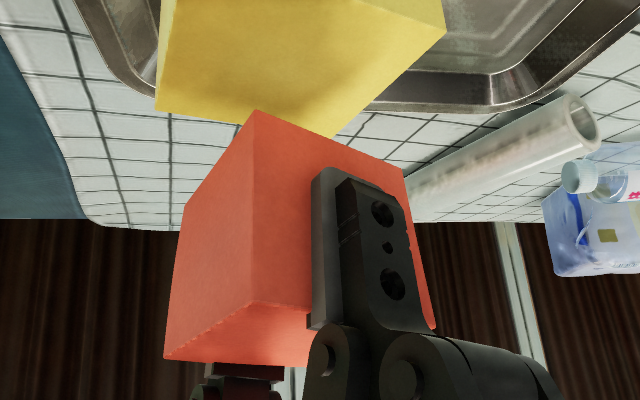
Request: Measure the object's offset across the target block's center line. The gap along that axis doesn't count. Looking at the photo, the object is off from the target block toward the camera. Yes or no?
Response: No
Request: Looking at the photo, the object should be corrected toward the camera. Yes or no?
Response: Yes
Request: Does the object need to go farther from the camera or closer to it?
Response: Closer to the camera, by 12.1 mm.
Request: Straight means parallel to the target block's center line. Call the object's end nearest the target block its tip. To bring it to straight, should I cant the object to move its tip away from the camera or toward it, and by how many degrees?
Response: Tip toward the camera, 15°
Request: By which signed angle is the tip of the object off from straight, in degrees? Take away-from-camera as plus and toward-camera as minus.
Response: +15°
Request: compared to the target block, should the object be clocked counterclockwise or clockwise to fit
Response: counterclockwise
